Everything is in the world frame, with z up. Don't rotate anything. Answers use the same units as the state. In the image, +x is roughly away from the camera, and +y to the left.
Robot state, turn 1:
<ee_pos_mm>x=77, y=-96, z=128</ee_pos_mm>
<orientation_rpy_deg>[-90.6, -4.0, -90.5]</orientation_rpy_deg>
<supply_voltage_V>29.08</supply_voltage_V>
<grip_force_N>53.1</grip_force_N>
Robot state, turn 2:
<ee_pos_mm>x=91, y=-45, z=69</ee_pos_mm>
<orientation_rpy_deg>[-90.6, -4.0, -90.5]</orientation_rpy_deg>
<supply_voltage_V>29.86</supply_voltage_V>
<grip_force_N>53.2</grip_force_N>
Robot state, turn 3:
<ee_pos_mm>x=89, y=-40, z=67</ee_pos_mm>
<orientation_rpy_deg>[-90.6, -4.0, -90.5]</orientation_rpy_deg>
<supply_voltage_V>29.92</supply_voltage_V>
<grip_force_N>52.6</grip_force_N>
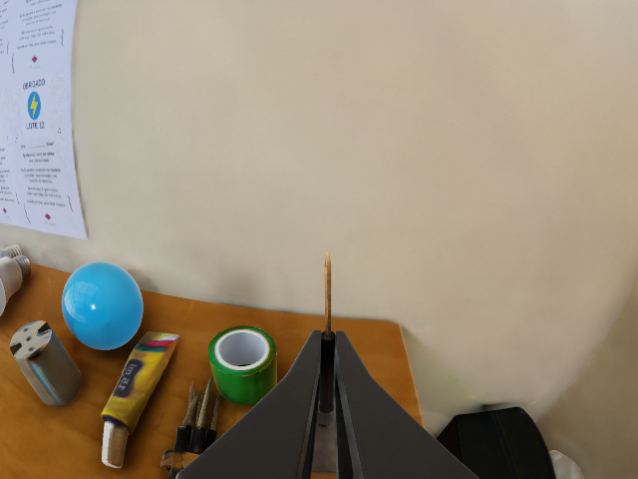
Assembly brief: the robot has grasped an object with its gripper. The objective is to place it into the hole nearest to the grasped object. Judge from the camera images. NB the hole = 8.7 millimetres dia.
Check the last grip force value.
52.6 N

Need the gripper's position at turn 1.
x=77, y=-96, z=128

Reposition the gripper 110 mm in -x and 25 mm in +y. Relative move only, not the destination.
x=-110, y=25, z=0

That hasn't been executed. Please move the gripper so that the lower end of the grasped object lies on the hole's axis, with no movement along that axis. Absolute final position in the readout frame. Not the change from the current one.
x=86, y=-40, z=67
